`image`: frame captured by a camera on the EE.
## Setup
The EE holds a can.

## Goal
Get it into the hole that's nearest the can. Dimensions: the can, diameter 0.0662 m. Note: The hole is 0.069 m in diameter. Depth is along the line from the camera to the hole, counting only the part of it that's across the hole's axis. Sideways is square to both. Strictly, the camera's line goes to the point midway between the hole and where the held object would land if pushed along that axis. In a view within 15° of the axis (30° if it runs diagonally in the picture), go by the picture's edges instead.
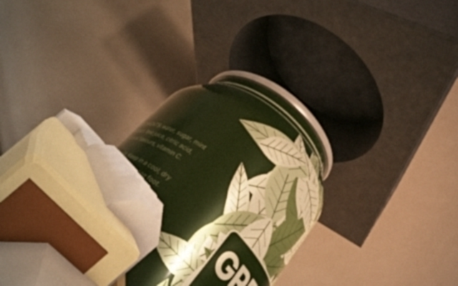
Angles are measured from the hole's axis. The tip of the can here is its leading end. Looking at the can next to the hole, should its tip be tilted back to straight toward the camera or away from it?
Its tip should be tilted back away from the camera.
